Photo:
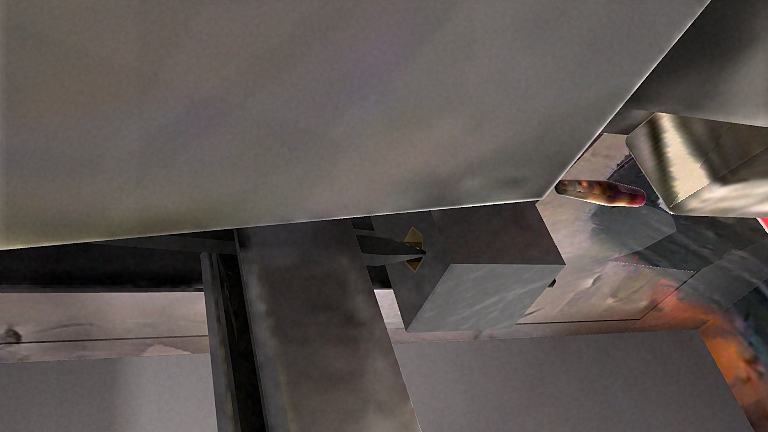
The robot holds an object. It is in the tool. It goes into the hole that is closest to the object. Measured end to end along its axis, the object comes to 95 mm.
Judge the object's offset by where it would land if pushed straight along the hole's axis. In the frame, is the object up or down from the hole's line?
It's down from the line in the frame.

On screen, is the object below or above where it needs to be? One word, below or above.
below

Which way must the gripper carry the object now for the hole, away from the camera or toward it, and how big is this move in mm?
Away from the camera, 9.1 mm.

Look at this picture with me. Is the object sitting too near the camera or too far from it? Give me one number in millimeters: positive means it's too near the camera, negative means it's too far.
+9.1 mm

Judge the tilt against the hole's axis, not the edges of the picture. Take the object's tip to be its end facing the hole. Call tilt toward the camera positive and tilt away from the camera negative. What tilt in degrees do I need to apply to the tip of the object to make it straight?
+12°

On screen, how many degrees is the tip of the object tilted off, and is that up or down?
4°, down
